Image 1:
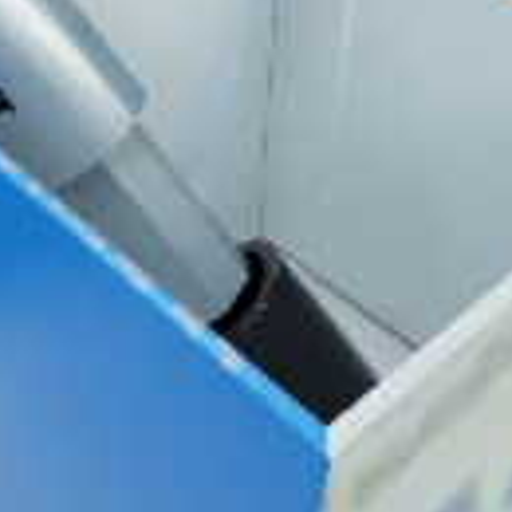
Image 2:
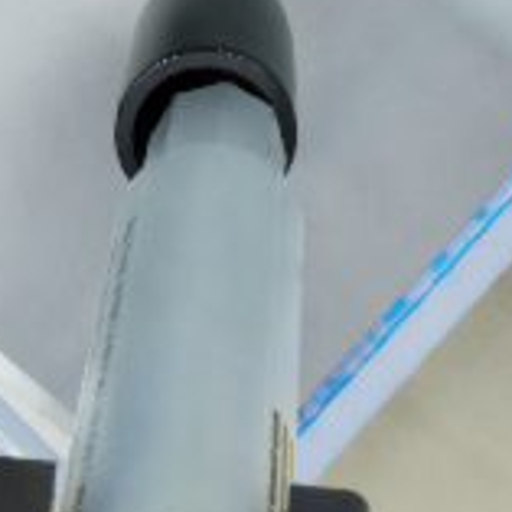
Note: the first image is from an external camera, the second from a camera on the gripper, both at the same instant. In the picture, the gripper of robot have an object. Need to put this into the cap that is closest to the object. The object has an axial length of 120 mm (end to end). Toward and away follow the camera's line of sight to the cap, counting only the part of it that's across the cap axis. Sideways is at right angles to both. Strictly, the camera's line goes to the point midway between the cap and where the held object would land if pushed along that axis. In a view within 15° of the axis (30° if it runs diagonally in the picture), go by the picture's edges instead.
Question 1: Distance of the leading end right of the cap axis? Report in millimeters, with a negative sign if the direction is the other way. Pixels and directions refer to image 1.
-1.0
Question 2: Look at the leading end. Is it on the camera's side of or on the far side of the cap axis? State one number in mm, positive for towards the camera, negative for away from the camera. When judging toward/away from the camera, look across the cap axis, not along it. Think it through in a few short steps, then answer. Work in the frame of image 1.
Image 1: leading end at (203, 293), cap at (215, 297)
Image 2: leading end at (217, 147), cap at (205, 138)
Let g be the gap along the axis, d the offset away from image 1's camera, and s the offset to the right in image 1
s ≈ -1.0 mm
In image 1 it looks 1.5 mm out along the axis: 0.87 g + 0.5 d = 1.5
In image 2 it looks 1.5 mm across the axis (right is positive): -0.8 d - 0.6 s = 1.5
Solving: g = 2.4 mm, d = -1.1 mm
Final answer: +1.1
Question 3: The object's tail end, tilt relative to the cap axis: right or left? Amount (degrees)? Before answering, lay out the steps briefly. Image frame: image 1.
Leading end at (203, 293)
30 mm back along its center line: (73, 139)
If it were straight, that would be at (69, 144)
The difference has a component of 5.9 px right
At about 7.57 px/mm, that's 5.9 / 7.57 = 0.8 mm
Its tail end leans asin(0.8 / 30) = 2° that way, so its leading end points left
Final answer: Right, 2 degrees
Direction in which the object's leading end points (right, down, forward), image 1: [0.58, 0.75, 0.31]
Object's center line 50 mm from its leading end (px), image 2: (194, 327)
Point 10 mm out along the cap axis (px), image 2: (203, 170)
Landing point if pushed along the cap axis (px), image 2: (218, 139)
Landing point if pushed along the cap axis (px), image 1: (213, 304)
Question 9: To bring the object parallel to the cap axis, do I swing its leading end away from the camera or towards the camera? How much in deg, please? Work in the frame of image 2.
Towards, 1 degree
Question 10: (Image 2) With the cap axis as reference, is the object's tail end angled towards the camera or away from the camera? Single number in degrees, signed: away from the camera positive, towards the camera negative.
-1
